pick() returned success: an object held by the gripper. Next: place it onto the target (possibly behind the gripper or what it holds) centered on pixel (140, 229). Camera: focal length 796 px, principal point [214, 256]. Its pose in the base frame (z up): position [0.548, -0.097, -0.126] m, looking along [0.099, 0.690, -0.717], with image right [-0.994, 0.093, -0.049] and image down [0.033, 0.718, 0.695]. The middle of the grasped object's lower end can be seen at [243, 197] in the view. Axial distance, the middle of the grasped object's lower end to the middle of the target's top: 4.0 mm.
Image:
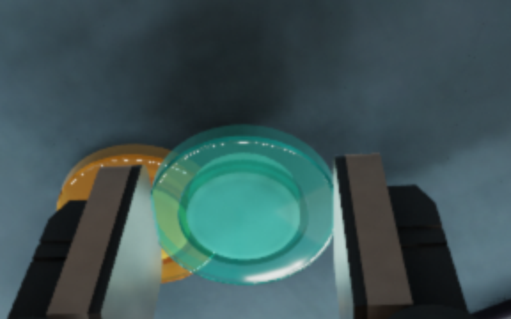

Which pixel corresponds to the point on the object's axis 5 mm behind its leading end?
[243, 216]
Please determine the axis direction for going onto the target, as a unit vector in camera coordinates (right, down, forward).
[0.05, -0.70, 0.72]
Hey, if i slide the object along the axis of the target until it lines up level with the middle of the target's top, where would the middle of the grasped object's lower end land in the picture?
[244, 182]
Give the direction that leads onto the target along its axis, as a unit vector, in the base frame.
[0.00, 0.00, -1.00]
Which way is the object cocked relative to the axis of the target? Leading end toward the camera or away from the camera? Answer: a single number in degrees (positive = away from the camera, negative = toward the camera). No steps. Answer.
+1.1
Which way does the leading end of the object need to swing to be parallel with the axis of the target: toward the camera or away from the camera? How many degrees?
1.1 degrees toward
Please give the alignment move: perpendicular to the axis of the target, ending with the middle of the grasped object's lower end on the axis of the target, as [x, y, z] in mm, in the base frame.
[19.4, 9.9, 0.0]
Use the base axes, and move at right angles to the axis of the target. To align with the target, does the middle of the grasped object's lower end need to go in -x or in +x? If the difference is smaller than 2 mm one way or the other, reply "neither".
+x
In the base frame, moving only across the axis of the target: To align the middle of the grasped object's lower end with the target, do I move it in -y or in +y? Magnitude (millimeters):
10 mm +y
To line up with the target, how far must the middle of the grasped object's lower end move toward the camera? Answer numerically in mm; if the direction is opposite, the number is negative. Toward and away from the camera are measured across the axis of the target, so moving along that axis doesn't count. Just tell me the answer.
-13
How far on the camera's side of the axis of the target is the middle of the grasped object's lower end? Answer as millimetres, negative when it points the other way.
+13
